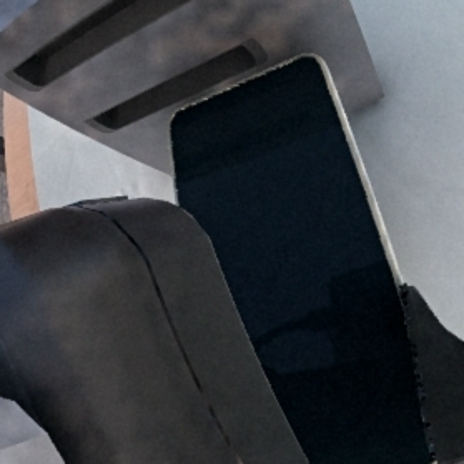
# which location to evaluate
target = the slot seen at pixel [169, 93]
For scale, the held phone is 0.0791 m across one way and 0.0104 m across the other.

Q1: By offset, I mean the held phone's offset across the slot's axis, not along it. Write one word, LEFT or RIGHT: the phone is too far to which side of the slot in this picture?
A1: RIGHT

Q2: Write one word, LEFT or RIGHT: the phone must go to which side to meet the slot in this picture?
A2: LEFT

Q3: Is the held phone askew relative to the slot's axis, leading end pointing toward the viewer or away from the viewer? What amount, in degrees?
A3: 0 deg

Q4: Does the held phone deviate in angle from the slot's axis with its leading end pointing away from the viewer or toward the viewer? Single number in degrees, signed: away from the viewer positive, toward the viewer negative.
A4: 0
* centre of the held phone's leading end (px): [241, 85]
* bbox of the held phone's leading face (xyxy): [171, 48, 315, 117]
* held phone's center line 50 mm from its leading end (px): [263, 189]
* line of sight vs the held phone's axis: 56 deg
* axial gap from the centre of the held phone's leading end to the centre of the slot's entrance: 1.4 mm
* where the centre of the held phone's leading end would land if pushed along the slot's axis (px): [240, 83]
